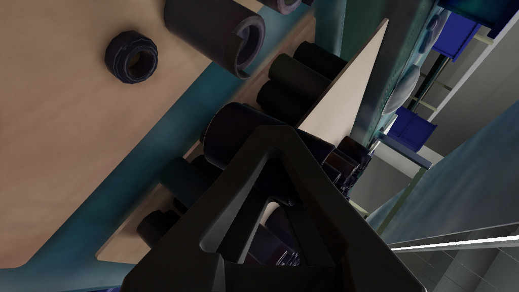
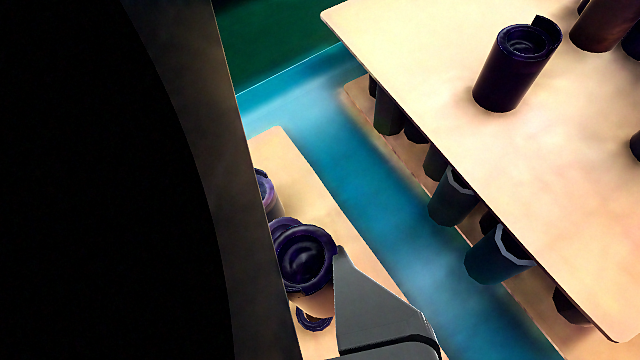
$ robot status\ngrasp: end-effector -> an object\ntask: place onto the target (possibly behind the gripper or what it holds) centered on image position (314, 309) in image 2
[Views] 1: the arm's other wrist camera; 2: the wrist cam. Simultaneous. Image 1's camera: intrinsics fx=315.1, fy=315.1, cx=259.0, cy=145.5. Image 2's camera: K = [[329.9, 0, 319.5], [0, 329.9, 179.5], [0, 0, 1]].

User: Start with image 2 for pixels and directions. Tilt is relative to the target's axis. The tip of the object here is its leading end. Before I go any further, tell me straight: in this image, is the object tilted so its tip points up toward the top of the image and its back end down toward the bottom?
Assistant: No
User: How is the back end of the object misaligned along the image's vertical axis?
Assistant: Tilted up
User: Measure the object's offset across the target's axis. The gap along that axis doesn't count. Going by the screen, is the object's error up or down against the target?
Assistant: The error is up on the screen.
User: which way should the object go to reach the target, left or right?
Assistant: left
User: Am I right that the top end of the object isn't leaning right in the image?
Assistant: Yes
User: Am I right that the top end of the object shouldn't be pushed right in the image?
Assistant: No
